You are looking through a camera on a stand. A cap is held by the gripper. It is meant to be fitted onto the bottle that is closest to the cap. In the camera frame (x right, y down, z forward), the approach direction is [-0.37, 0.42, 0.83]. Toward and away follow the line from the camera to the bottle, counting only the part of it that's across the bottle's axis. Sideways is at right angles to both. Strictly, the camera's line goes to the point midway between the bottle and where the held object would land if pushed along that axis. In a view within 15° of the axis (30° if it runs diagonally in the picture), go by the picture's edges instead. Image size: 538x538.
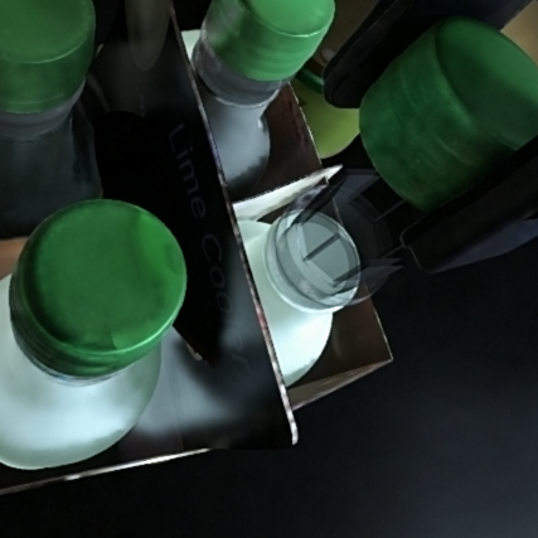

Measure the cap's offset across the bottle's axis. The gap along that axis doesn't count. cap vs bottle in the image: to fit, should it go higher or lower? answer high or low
low
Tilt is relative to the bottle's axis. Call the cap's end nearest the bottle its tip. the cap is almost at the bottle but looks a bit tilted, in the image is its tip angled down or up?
its tip is angled down.
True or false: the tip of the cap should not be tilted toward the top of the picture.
False
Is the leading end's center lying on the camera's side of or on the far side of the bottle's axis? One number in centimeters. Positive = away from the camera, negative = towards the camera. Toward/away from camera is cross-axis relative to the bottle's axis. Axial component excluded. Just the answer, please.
-0.21
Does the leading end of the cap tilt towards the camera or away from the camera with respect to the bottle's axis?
Towards
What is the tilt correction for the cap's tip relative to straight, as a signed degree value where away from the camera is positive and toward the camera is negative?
+9°
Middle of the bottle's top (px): [375, 215]
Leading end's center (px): [421, 150]
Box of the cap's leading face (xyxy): [354, 85, 484, 222]
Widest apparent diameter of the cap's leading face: 163 px
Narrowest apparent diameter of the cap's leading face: 94 px
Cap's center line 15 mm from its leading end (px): [489, 91]
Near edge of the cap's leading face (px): [378, 180]
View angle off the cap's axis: 55°
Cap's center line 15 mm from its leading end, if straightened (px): [485, 100]
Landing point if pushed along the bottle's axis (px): [354, 203]
